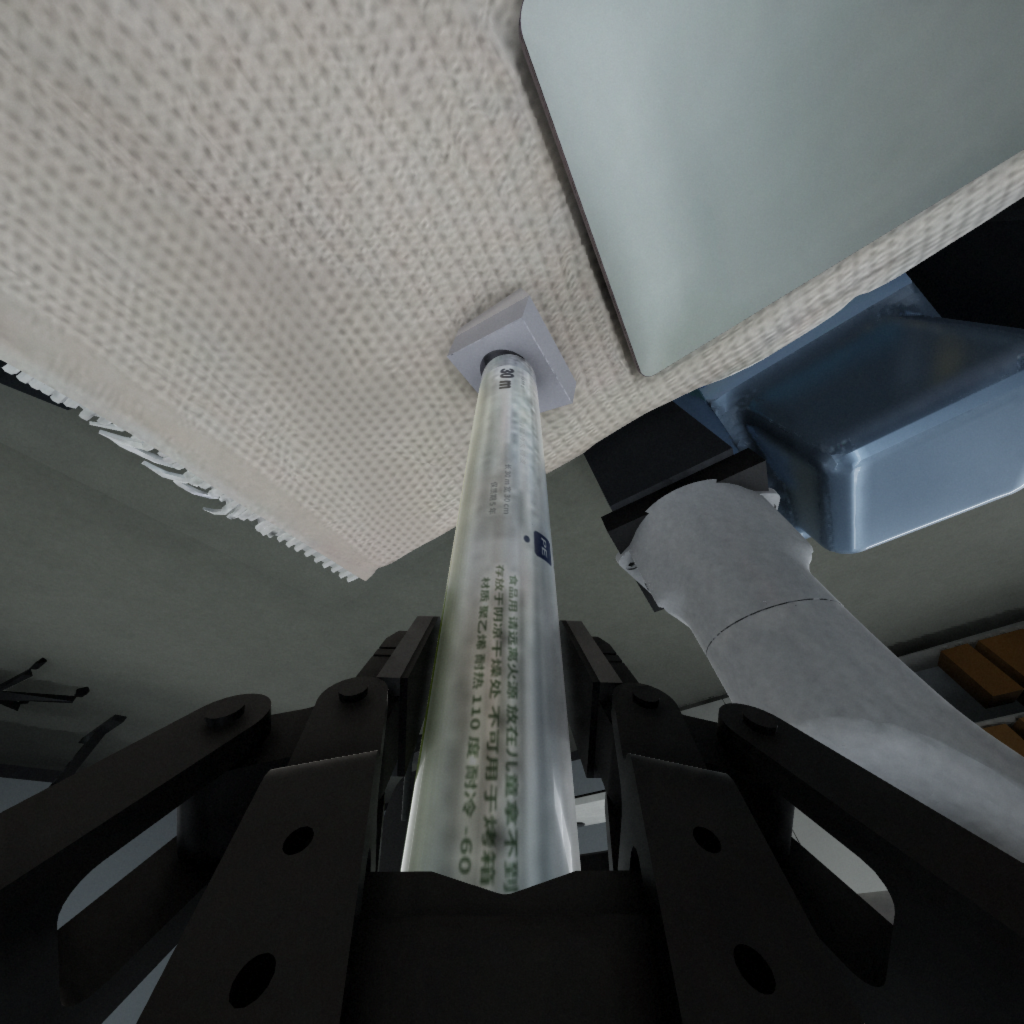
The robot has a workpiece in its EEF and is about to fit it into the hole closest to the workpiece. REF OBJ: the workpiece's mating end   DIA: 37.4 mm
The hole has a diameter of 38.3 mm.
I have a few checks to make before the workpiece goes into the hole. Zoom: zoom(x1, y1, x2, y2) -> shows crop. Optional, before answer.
zoom(340, 290, 590, 540)
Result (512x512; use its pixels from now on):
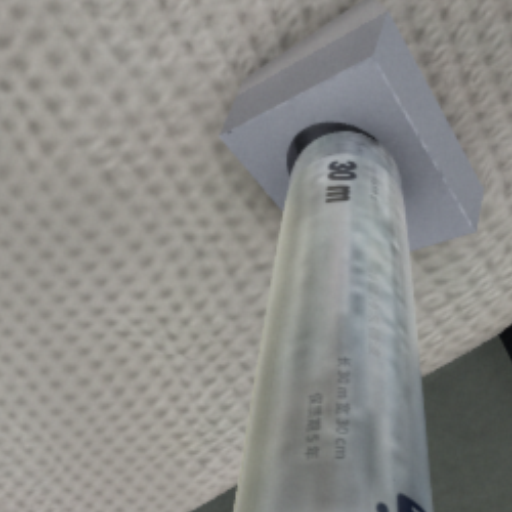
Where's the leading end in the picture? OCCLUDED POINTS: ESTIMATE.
(345, 186)
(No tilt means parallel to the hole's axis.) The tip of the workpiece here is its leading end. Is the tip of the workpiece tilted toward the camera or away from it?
away
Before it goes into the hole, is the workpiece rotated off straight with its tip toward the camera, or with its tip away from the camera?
It's rotated with its tip away from the camera.
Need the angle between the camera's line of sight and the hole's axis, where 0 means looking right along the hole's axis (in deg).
43.0
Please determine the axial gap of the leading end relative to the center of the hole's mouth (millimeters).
6
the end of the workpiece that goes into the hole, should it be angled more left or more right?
right
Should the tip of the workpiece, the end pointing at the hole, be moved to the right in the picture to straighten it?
Yes
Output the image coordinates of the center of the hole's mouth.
(341, 173)
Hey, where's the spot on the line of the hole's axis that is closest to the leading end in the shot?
(337, 185)
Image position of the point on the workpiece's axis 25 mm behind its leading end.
(344, 225)
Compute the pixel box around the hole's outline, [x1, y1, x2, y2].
[286, 122, 396, 216]
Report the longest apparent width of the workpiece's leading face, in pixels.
110
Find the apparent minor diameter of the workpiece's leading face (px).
107
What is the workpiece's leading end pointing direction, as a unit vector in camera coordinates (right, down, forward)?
[0.01, -0.75, 0.66]
